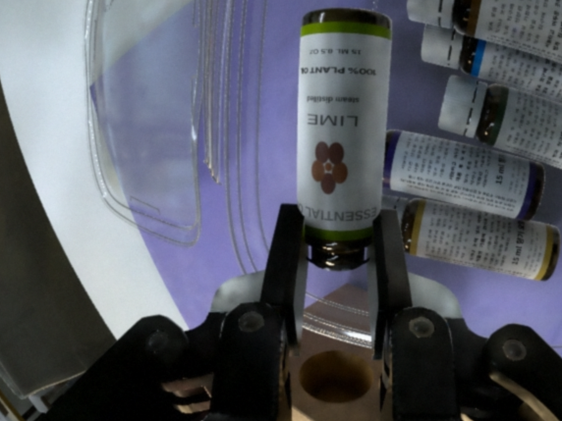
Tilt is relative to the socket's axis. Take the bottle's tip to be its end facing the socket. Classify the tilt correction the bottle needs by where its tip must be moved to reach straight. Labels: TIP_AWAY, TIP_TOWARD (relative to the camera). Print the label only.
TIP_AWAY
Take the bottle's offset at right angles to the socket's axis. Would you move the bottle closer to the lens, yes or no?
Yes
